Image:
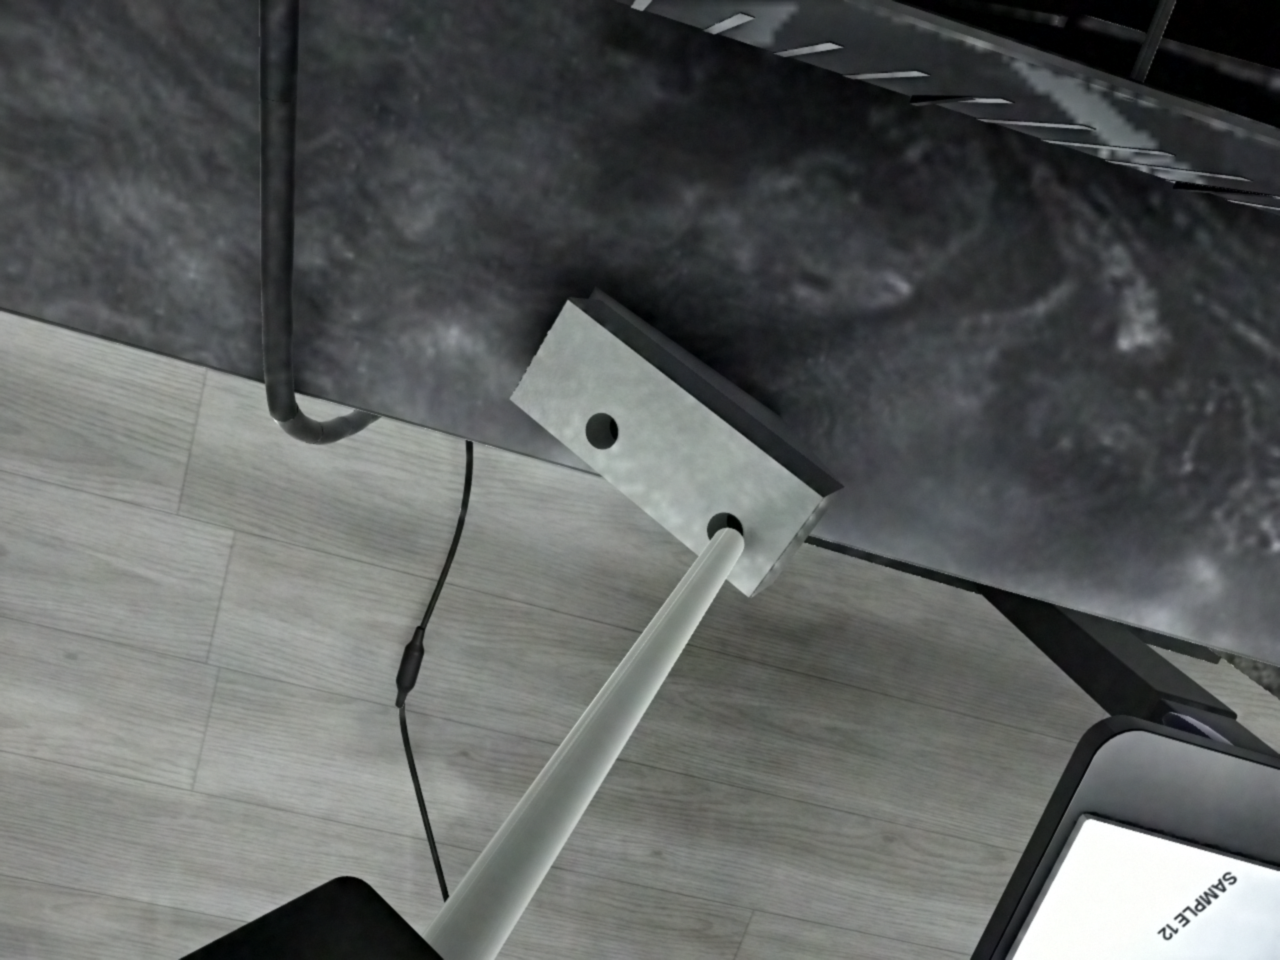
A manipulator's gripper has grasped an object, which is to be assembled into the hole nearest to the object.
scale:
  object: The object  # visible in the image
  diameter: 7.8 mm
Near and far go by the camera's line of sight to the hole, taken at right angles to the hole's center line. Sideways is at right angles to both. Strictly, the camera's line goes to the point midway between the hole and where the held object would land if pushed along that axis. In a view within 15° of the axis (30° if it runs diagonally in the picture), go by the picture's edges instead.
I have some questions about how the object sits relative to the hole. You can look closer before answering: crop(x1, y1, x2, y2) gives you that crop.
crop(680, 480, 800, 600)
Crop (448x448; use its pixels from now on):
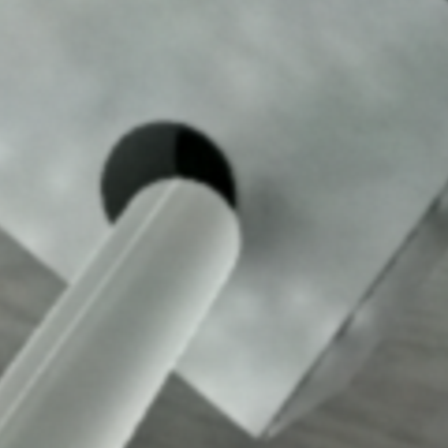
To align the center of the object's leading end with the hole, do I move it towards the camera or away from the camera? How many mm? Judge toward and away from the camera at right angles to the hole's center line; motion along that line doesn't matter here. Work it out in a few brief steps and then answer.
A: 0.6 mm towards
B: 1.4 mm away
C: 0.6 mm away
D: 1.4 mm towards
Leading end at (180, 236), hole at (167, 192)
Gap along the axis ≈ 4.7 mm
Pushed straight in, it lands at (205, 224)
Its miss has a component of 20.3 px towards the camera
Scale that way ≈ 14.02 px/mm
Offset = 20.3 / 14.02 = 1.4 mm
=> B
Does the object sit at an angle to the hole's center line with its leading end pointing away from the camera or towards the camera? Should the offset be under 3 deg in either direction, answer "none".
Away
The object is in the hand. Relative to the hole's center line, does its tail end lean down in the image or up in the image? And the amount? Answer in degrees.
10 deg down
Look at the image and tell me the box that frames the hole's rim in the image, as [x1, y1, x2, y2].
[100, 121, 236, 262]
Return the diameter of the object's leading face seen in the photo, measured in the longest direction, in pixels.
121
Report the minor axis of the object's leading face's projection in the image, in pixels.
112
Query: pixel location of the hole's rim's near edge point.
(228, 163)
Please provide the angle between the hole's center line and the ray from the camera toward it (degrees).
23
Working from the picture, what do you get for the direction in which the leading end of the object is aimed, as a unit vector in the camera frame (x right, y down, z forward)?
[0.27, -0.23, 0.94]
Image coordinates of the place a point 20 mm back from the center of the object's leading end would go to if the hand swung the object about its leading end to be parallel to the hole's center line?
(64, 293)
